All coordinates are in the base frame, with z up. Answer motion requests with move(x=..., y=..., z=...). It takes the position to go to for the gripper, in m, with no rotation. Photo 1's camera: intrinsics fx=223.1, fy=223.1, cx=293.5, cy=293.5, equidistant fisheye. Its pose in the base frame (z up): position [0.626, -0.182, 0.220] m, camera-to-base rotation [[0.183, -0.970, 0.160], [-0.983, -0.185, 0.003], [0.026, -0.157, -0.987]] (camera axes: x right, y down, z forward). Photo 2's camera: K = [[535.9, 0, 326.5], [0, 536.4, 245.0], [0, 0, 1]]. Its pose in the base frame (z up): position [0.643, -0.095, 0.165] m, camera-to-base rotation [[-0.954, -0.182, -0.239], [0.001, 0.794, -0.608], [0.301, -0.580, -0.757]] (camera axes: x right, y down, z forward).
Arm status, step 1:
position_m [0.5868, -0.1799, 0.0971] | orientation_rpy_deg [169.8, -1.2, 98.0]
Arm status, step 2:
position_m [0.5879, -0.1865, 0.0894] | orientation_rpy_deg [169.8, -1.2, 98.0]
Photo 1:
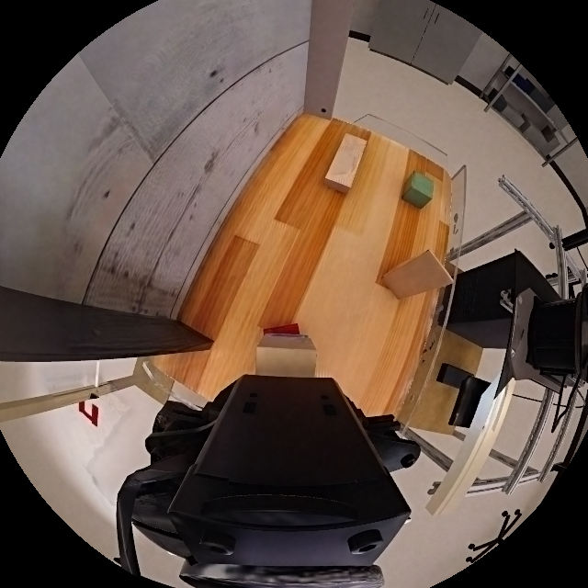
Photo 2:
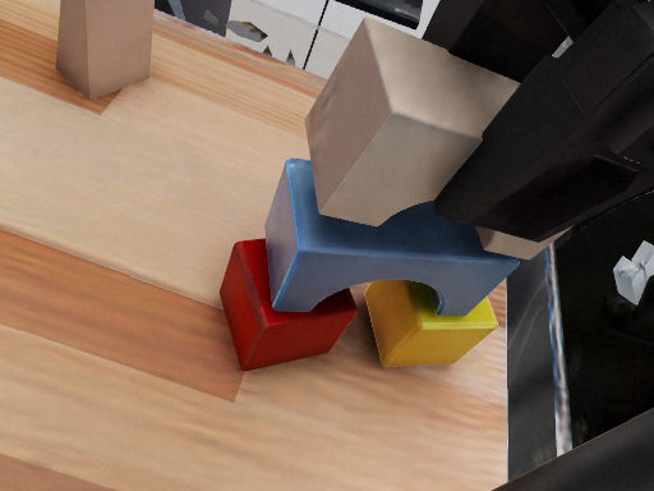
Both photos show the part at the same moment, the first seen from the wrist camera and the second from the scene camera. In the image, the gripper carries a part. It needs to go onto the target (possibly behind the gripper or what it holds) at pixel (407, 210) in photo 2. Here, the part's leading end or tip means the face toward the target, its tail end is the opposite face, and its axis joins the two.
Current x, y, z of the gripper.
[0.5879, -0.1865, 0.0894]
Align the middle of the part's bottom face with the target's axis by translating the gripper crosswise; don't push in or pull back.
move(x=0.5885, y=-0.1865, z=0.0894)
